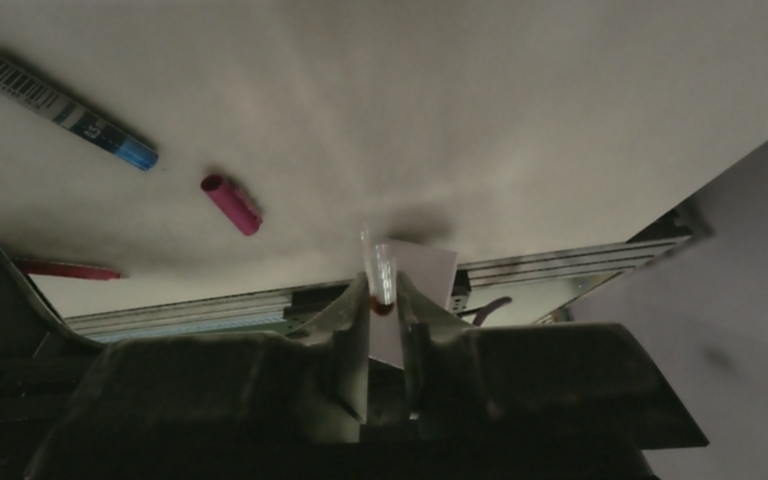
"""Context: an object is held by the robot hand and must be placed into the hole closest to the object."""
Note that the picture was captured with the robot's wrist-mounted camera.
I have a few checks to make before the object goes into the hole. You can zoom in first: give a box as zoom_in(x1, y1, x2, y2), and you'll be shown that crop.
zoom_in(310, 220, 460, 370)
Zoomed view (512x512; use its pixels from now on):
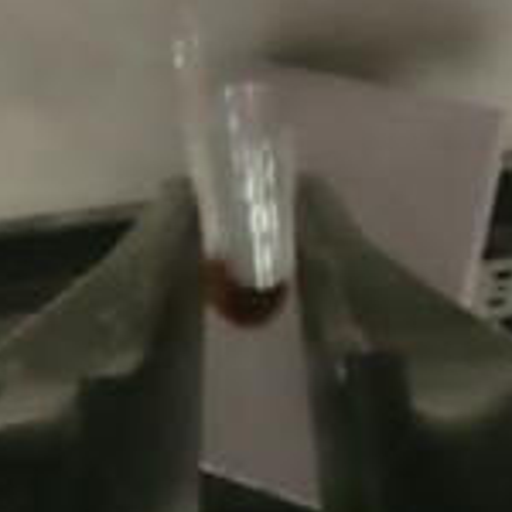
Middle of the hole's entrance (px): [241, 288]
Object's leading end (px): [251, 253]
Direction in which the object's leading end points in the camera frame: [0.05, 0.68, 0.73]
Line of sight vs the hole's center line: 19 degrees
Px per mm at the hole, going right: 4.9
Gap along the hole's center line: 31.7 mm
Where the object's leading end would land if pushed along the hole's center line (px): [287, 297]
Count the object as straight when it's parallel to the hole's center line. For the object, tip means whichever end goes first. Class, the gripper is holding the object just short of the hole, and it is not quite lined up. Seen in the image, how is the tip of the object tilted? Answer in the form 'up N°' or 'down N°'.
down 16°
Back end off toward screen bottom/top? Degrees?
Toward screen top, 16°
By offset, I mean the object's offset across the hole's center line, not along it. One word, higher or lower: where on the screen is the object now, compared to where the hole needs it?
lower
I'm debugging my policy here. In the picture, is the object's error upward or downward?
Downward
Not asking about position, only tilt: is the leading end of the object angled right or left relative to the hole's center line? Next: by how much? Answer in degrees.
Left, 9 degrees
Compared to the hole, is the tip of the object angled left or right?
Left.
